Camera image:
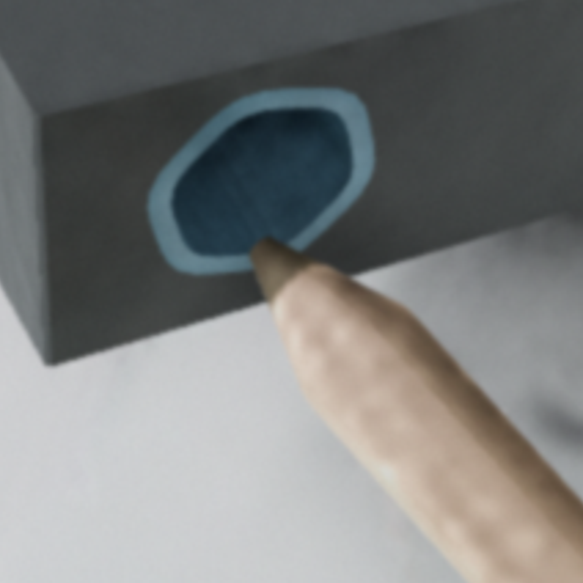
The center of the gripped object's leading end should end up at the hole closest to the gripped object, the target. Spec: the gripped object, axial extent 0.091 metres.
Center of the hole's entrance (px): (264, 184)
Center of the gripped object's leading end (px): (260, 247)
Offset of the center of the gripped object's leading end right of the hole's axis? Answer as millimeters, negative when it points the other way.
-3.1
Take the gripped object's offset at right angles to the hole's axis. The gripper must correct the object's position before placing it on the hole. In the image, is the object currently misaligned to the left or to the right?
To the left
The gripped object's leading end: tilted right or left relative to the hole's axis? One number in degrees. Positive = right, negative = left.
-10
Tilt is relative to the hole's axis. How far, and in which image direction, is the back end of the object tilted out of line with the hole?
10° to the right
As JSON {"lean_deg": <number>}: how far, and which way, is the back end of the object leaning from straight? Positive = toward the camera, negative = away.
{"lean_deg": -12}
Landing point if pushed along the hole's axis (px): (244, 220)
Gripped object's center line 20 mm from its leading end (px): (413, 417)
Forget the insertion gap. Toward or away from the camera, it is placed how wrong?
Too far away from the camera
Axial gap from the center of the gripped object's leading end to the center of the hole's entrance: 3.2 mm
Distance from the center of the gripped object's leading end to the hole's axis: 4.1 mm
